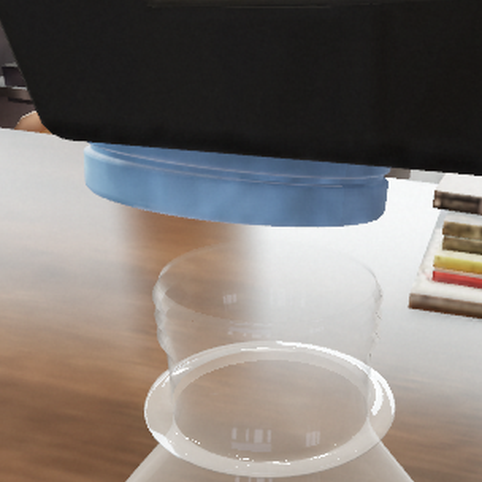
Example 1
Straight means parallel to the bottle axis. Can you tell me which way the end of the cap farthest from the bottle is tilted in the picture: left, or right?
Right

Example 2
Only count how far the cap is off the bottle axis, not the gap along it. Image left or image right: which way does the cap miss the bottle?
Image left

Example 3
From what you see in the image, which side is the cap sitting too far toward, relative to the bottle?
The left

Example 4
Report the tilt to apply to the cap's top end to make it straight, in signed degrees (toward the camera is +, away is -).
+8°

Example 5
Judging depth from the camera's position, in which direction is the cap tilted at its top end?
Away from the camera's position

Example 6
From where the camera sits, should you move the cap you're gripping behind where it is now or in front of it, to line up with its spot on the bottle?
Behind

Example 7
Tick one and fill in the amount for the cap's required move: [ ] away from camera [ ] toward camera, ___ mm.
Away from camera, 3.0 mm
